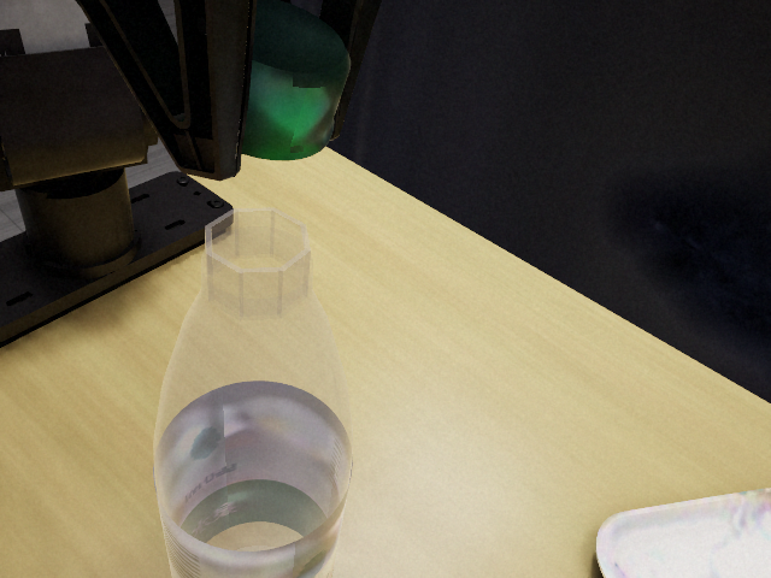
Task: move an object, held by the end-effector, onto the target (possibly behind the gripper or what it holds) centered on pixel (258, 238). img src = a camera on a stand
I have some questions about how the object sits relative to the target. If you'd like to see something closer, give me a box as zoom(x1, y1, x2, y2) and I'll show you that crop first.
zoom(0, 0, 410, 410)
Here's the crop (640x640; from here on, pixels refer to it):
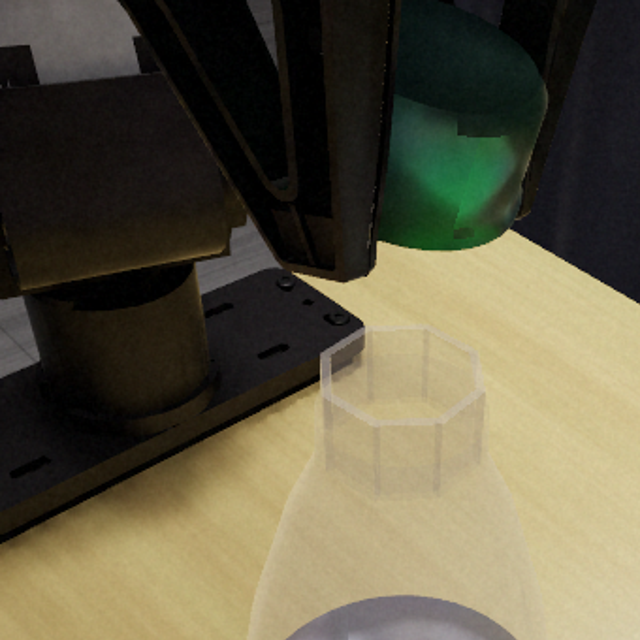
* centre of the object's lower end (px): (405, 174)
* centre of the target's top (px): (403, 372)
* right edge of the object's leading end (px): (518, 199)
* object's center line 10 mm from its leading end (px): (421, 111)
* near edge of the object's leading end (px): (402, 247)
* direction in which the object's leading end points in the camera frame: [-0.33, 0.64, 0.69]
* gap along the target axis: 26 mm
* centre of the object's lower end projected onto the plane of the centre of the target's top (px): (404, 330)
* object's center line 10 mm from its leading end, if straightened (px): (406, 105)
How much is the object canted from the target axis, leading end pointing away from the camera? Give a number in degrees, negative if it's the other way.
5
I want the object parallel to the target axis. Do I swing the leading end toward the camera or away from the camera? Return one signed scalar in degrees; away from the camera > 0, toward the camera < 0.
-5
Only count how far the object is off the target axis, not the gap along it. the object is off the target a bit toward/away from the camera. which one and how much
away, 10 mm
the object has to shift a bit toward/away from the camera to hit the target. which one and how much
toward, 10 mm
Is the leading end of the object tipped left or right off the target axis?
left
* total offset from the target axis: 10 mm
